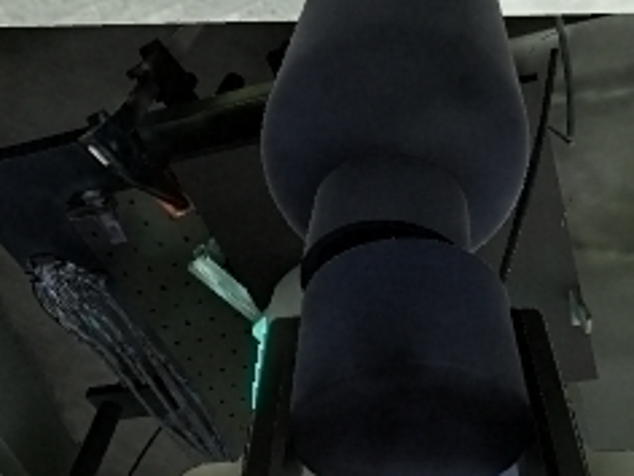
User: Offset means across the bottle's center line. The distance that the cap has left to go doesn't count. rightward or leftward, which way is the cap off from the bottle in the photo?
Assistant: rightward

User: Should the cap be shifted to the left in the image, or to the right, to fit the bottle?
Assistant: It should be shifted to the left.

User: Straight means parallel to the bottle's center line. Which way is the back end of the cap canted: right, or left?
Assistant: It's canted right.

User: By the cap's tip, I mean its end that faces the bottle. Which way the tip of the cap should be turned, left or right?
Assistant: It should be turned to the right.

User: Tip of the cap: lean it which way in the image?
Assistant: Right

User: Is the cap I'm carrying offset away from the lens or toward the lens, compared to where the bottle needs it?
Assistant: It's offset away from the lens.

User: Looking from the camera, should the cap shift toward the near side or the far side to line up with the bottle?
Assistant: Near side
